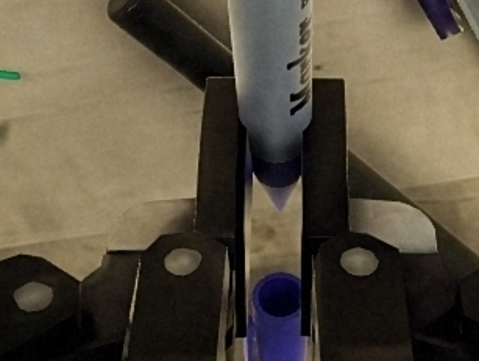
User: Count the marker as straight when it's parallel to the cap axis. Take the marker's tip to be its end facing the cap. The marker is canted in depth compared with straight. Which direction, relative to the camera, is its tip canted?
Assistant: Away from the camera

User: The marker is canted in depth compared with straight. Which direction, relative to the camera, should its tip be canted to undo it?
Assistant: Toward the camera

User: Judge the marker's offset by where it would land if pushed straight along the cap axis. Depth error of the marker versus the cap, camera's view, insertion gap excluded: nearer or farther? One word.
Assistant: nearer

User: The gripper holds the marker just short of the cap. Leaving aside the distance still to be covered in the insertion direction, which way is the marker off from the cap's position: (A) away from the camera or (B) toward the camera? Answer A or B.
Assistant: B

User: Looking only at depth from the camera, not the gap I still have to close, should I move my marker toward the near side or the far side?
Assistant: Toward the far side.
